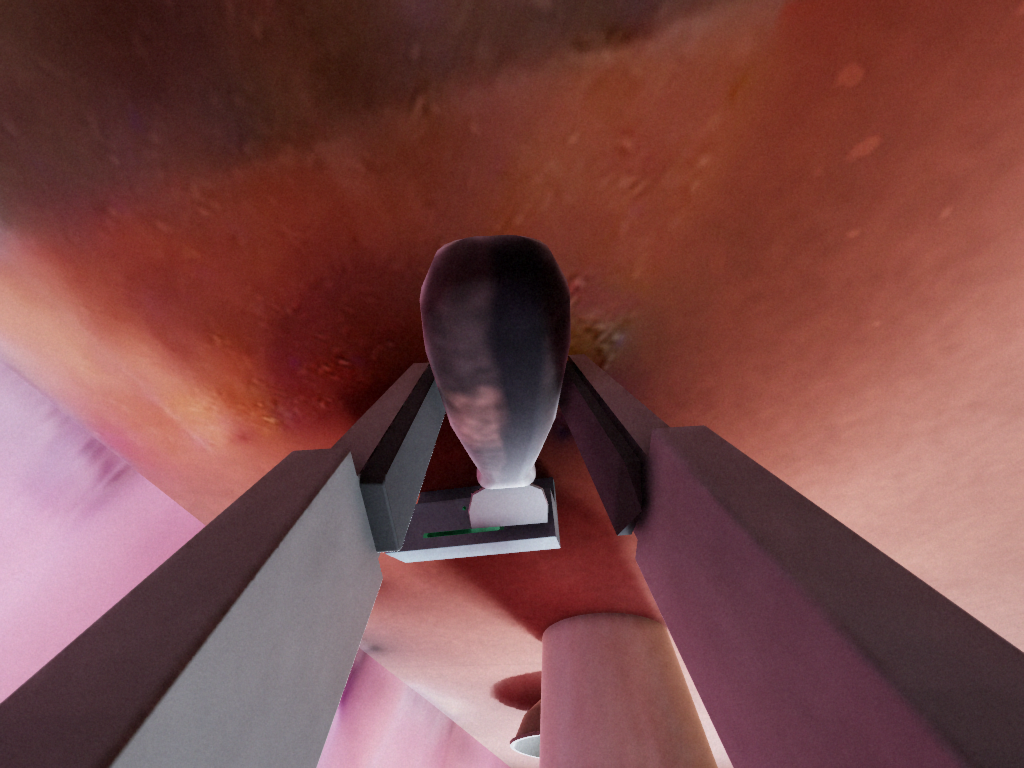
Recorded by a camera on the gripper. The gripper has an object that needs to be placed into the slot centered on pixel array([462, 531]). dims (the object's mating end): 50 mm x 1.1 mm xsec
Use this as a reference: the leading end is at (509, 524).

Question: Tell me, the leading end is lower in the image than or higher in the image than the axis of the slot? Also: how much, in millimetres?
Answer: 0.3 mm higher
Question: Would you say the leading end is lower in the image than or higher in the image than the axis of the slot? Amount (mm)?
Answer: 0.3 mm higher
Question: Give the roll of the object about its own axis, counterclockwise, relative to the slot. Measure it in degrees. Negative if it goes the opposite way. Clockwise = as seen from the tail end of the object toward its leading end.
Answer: 2
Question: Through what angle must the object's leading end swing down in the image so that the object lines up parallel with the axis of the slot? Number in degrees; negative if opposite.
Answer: 4
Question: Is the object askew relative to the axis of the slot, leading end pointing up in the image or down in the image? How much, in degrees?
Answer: 4 deg up
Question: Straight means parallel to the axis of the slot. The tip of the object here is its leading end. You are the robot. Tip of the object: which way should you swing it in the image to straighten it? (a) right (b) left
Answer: a
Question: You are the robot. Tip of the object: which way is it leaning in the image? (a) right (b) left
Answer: b
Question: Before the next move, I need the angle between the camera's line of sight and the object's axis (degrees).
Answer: 12
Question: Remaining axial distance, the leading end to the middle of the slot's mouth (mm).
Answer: 7.2 mm
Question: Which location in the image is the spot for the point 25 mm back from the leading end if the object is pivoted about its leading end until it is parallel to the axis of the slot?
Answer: (500, 512)
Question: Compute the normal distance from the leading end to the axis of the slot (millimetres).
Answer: 34.0
